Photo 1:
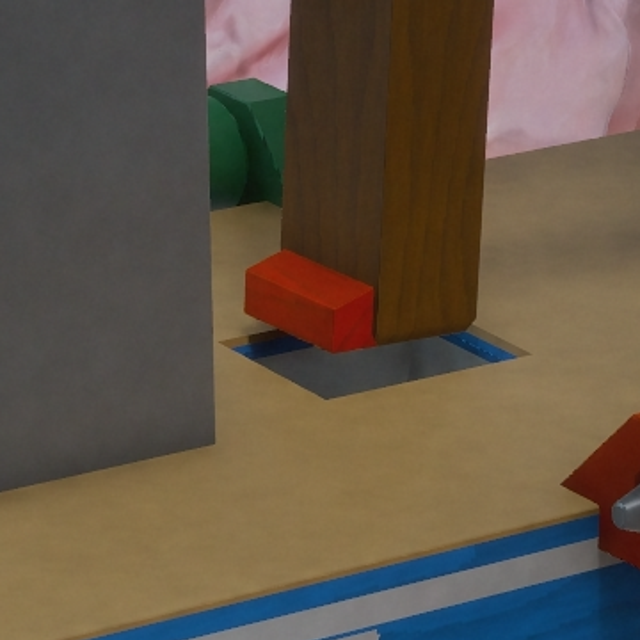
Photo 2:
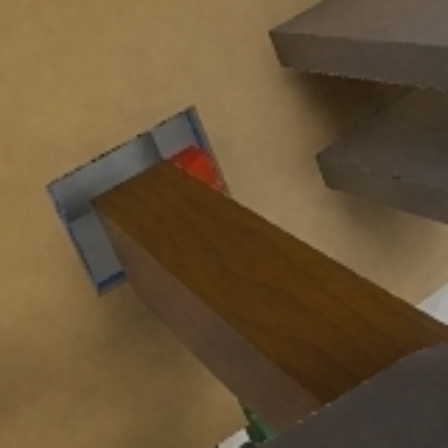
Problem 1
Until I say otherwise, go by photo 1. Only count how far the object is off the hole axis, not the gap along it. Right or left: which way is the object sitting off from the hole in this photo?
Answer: left
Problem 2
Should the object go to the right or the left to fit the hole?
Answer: It should go to the right.
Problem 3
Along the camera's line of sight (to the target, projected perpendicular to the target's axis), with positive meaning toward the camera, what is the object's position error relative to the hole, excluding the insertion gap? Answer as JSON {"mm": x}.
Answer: {"mm": -2.1}
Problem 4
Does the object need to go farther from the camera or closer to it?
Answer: Closer to the camera, by 2.1 mm.
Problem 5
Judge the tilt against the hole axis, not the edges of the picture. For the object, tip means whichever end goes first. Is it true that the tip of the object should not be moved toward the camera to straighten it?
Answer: Yes
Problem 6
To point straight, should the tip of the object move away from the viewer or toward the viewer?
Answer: away
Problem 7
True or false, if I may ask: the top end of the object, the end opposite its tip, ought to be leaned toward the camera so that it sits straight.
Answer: True
